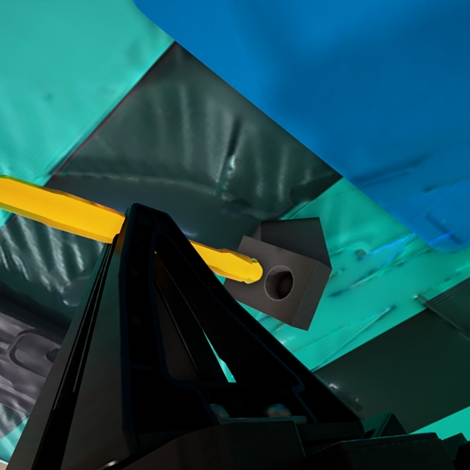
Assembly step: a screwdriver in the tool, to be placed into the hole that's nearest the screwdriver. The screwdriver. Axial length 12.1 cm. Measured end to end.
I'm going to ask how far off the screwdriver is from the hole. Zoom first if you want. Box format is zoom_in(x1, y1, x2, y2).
zoom_in(180, 220, 330, 370)
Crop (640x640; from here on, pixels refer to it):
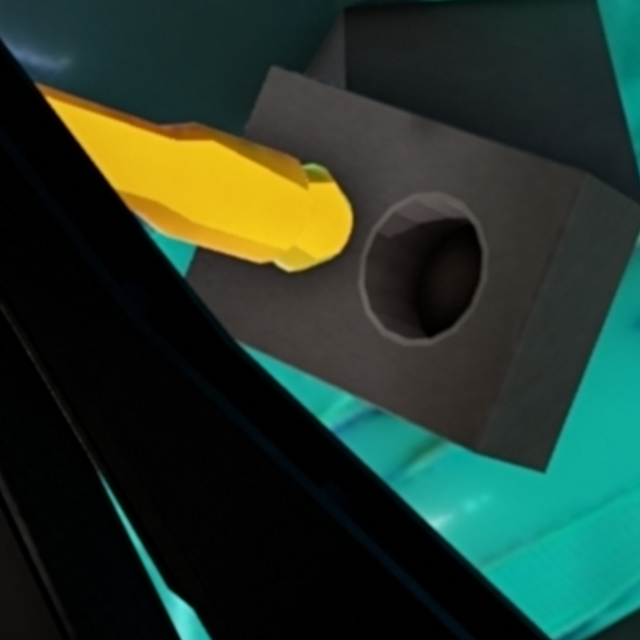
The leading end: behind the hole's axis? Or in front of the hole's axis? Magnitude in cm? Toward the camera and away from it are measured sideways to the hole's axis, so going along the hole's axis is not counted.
0.46 cm behind
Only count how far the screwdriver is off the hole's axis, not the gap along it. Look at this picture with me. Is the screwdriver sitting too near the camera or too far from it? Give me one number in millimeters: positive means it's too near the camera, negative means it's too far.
-4.6 mm
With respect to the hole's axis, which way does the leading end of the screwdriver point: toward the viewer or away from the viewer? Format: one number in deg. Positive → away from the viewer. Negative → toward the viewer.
-13
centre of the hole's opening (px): (422, 268)
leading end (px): (329, 226)
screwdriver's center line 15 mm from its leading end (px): (205, 186)
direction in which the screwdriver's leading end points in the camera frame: [0.72, 0.27, 0.64]
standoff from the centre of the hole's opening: 0.96 cm
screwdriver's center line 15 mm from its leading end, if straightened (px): (238, 185)
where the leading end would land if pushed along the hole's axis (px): (382, 249)
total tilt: 14°
